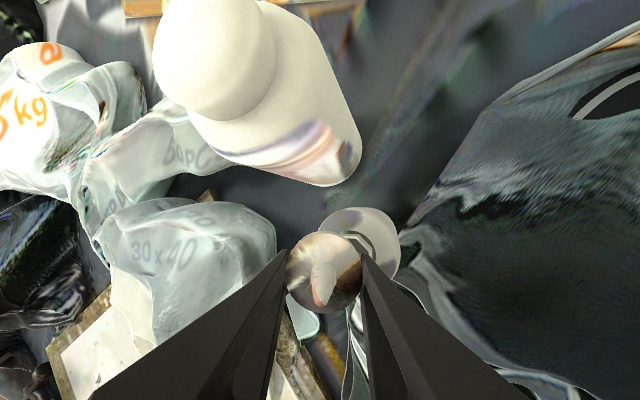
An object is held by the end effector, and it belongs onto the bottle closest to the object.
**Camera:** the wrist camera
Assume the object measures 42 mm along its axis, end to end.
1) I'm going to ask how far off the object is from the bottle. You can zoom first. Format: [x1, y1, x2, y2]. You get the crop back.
[250, 150, 440, 340]
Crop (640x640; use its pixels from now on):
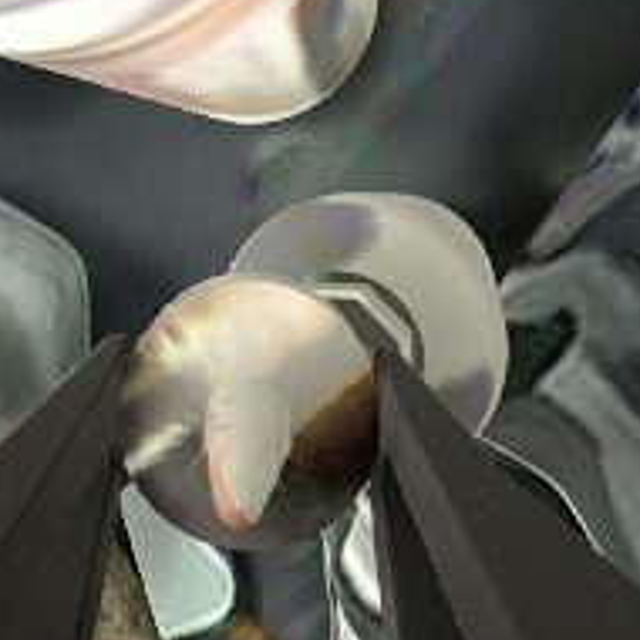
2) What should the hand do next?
Tilt the object's rear end 15° to the left, pivoting on its leading end. Shift the object 0.72 cm to the right and 0.24 cm toward the bottom of the picture. Then push it straight on.
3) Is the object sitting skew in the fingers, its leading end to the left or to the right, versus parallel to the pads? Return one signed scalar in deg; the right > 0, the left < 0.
1
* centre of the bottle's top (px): (328,368)
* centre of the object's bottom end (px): (250,390)
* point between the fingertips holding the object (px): (250,372)
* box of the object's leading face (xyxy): [133, 272, 369, 509]
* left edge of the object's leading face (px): (132,389)
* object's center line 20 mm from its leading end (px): (246,434)
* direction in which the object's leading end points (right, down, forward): [0.05, 0.02, 1.00]
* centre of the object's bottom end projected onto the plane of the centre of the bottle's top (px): (291,353)
